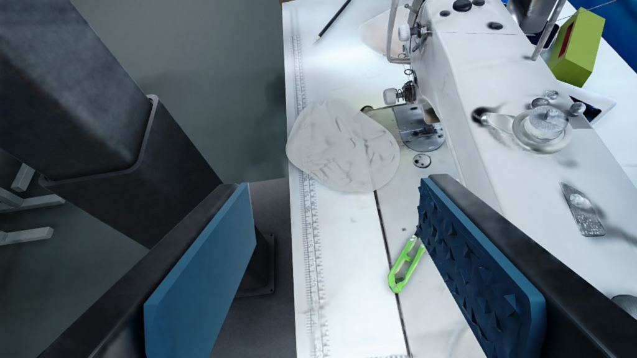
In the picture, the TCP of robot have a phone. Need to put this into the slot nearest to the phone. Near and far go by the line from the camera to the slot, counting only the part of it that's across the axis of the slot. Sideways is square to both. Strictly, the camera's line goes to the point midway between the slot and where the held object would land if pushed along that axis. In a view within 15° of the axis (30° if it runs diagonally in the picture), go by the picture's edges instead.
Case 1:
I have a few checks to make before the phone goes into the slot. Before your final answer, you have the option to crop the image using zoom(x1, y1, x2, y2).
zoom(510, 0, 610, 100)
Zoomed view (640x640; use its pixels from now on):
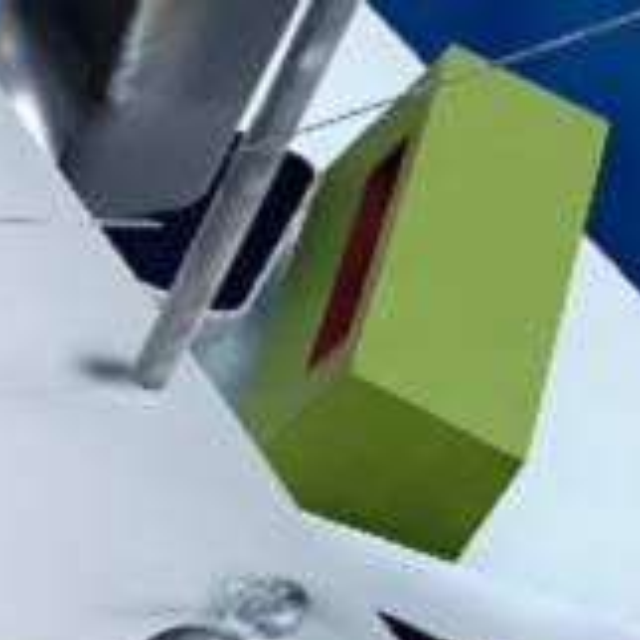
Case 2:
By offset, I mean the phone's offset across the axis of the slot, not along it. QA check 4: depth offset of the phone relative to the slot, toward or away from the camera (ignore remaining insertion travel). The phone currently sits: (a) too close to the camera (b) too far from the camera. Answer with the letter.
b
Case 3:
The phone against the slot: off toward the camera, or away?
away
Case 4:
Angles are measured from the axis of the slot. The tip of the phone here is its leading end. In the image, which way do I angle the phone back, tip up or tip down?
Tip down
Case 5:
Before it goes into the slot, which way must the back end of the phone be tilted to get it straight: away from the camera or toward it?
The back end must be tilted 10° toward the camera.
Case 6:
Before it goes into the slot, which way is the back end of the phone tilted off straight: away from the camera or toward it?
The back end is tilted 10° away from the camera.
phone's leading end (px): (276, 259)
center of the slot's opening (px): (359, 251)
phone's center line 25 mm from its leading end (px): (178, 220)
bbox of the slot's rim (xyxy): [306, 135, 409, 371]
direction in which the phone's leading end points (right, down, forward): [0.81, 0.52, -0.27]
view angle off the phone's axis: 86°
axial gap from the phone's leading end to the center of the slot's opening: 4 mm
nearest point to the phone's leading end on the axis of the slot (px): (341, 242)
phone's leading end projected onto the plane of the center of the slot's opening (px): (292, 267)
